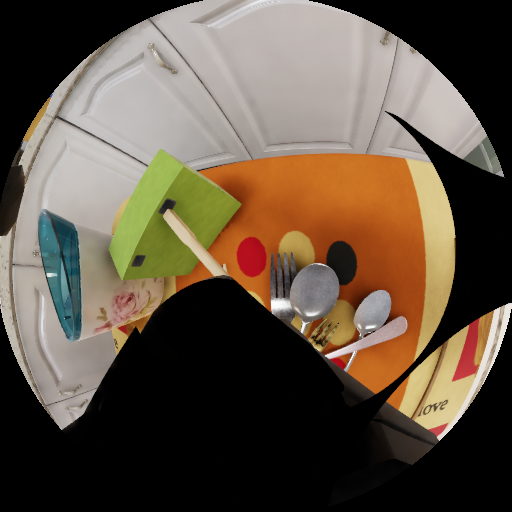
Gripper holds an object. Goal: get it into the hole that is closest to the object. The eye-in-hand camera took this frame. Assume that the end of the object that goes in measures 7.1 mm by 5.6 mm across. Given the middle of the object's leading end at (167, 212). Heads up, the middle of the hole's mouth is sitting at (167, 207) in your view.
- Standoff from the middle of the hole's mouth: 2 mm

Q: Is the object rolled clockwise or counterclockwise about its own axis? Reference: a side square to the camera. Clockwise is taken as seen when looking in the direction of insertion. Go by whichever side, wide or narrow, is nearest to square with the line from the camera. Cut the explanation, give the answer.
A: Counterclockwise
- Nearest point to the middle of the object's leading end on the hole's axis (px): (169, 209)

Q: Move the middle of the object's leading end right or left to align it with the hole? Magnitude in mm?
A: Right, 2 mm

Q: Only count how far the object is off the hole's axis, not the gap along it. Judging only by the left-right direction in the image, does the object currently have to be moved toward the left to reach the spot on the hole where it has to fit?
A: No
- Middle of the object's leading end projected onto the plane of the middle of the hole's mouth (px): (165, 211)

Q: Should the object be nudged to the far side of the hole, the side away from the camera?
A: No

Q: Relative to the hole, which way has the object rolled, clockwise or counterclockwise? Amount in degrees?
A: Hard to tell from this view: somewhere between 22° clockwise and 9° counterclockwise. A closer look or another angle would help.

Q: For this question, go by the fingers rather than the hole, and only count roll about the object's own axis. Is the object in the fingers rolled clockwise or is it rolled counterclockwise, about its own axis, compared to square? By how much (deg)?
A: Can't tell exactly from this view: somewhere between 13° clockwise and 18° counterclockwise. I'd look again from closer, or from another side.
